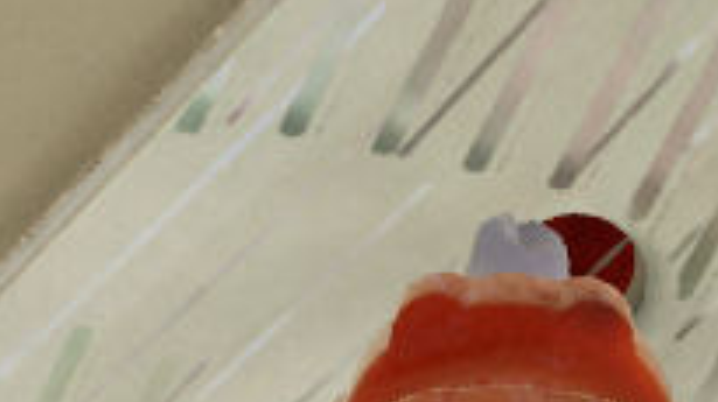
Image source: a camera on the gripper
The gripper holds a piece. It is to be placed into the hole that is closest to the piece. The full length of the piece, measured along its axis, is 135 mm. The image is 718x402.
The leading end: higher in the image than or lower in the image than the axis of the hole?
Higher

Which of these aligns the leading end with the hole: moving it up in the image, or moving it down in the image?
Down

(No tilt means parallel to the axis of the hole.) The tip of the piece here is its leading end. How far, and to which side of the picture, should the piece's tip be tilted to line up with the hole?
3° to the left

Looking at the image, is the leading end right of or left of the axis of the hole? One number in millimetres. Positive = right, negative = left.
-7
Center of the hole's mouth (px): [574, 282]
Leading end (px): [514, 236]
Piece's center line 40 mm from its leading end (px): [513, 362]
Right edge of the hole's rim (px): [644, 280]
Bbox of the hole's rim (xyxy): [504, 213, 644, 348]
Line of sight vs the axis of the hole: 16 degrees
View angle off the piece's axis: 14 degrees
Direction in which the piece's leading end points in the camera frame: [-0.06, -0.36, 0.93]
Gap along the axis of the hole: 12 mm
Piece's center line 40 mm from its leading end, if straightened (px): [543, 355]
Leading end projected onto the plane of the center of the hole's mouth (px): [508, 209]
